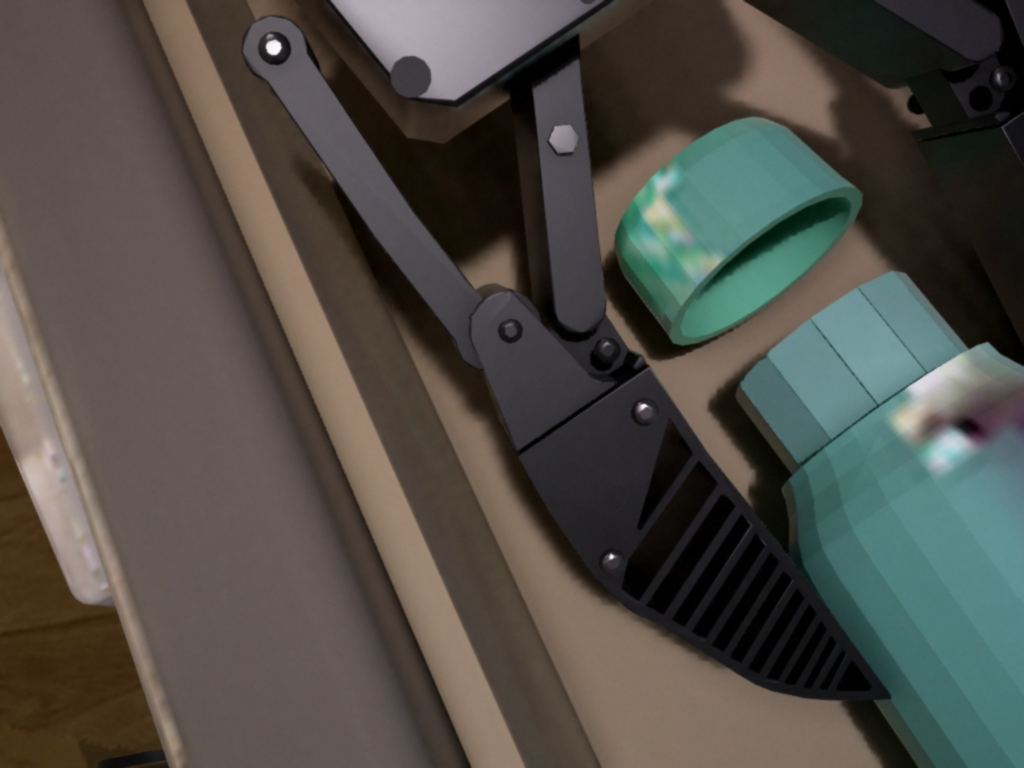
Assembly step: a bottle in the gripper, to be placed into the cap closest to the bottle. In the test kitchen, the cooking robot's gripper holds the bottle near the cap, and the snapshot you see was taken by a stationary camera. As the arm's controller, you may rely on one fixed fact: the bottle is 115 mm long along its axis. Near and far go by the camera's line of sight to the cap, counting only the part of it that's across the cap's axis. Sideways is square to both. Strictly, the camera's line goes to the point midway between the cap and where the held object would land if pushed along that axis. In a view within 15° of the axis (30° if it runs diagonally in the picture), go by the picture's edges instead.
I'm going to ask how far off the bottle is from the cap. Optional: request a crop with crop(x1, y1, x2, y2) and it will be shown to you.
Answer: crop(464, 100, 1024, 660)
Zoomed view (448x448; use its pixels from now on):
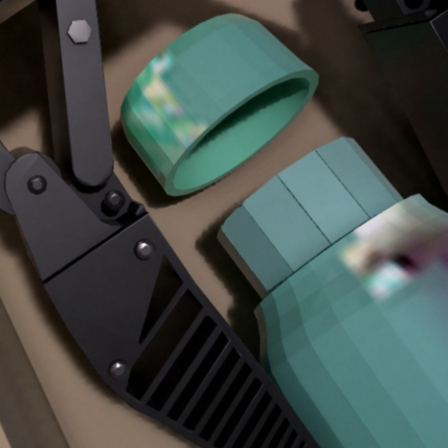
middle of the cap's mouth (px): [241, 136]
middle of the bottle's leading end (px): [283, 189]
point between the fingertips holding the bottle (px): [436, 395]
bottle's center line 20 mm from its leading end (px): [344, 266]
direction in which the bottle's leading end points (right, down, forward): [-0.54, -0.79, 0.29]
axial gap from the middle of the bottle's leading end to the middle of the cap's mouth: 14.9 mm
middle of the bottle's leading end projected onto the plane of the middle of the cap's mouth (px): [240, 136]
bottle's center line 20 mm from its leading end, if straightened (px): [345, 264]
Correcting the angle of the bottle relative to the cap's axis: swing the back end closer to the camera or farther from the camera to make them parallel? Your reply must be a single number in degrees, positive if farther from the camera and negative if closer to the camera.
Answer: -2
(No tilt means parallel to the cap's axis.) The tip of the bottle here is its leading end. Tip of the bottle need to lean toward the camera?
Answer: No
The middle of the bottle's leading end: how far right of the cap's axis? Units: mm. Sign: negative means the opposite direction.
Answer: -0.2
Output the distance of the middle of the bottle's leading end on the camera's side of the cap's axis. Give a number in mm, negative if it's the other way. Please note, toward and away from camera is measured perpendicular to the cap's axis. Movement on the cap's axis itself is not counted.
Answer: 0.5
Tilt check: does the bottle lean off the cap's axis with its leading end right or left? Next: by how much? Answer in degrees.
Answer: 1 degree right
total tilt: 2 degrees
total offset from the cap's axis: 0.6 mm
